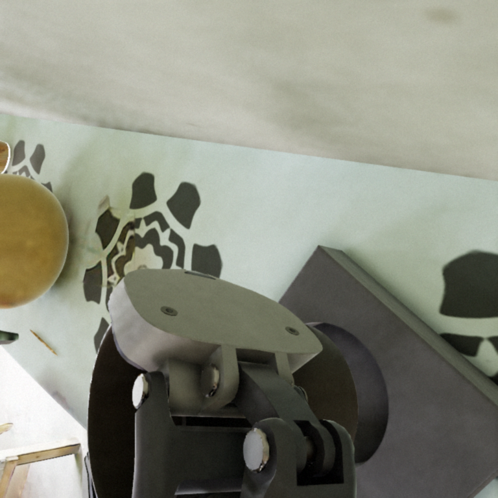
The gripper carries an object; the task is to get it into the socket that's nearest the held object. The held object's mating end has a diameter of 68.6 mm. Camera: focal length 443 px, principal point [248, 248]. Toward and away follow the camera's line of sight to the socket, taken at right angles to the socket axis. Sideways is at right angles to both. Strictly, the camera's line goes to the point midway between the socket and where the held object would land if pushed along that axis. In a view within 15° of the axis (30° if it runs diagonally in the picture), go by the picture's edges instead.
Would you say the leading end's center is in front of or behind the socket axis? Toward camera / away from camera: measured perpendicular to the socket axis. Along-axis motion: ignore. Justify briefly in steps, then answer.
Leading end at [300, 398], socket at [318, 395]
Gap along the axis ≈ 24.4 mm
Pushed straight in, it lands at [328, 391]
Its miss has a component of 10.4 px toward the viewer
Scale that way ≈ 1.77 px/mm
Offset = 10.4 / 1.77 = 5.9 mm
=> in front
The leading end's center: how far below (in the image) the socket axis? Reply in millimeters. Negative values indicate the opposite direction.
-0.6
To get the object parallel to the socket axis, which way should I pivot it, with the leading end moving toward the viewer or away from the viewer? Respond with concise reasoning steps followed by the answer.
Leading end at [300, 398]
50 mm back along its center line: [204, 408]
If it were straight, that would be at [222, 419]
The difference has a component of 17.1 px away from the viewer
At about 2.0 px/mm, that's 17.1 / 2.0 = 8.6 mm
Its tail end leans asin(8.6 / 50) = 10° that way, so its leading end points toward the viewer
=> away
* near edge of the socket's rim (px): [383, 377]
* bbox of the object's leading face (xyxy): [254, 325, 360, 479]
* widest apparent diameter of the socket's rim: 154 px
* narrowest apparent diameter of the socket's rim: 123 px
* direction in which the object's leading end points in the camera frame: [0.77, 0.13, 0.62]
